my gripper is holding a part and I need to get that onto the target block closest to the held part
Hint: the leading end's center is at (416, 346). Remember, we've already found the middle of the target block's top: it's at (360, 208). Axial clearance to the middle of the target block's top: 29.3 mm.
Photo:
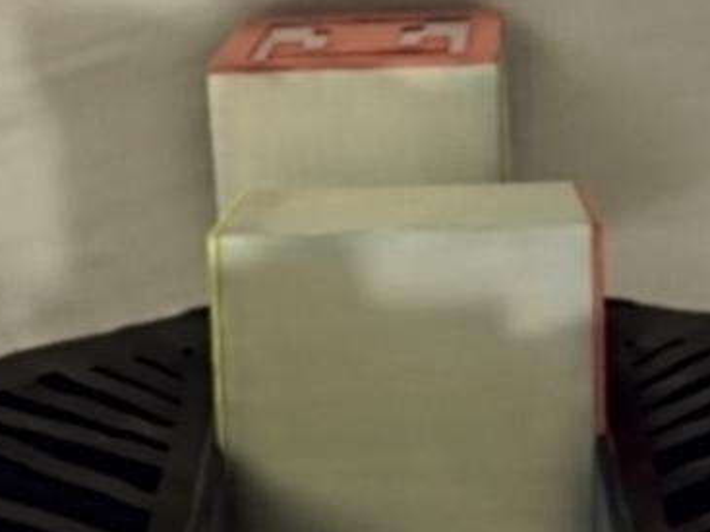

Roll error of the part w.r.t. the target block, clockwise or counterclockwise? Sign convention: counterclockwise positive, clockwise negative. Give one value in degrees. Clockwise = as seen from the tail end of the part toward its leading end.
-1
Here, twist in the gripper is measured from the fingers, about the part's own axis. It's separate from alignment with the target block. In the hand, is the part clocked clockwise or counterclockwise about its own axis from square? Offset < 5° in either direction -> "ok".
ok
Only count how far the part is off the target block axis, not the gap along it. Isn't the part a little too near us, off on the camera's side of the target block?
No
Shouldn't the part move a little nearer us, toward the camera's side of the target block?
Yes
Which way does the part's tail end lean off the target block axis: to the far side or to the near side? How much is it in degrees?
near side, 7°
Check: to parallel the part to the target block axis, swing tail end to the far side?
yes
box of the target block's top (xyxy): [204, 54, 511, 356]
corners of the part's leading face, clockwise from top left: (241, 190), (581, 181), (587, 498), (255, 508)
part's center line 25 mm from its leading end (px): (412, 404)
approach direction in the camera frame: [0.01, -0.28, 0.96]
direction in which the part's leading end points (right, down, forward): [-0.03, -0.16, 0.99]
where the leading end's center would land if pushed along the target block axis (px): (434, 260)
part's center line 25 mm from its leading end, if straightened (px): (398, 441)
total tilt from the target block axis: 7°
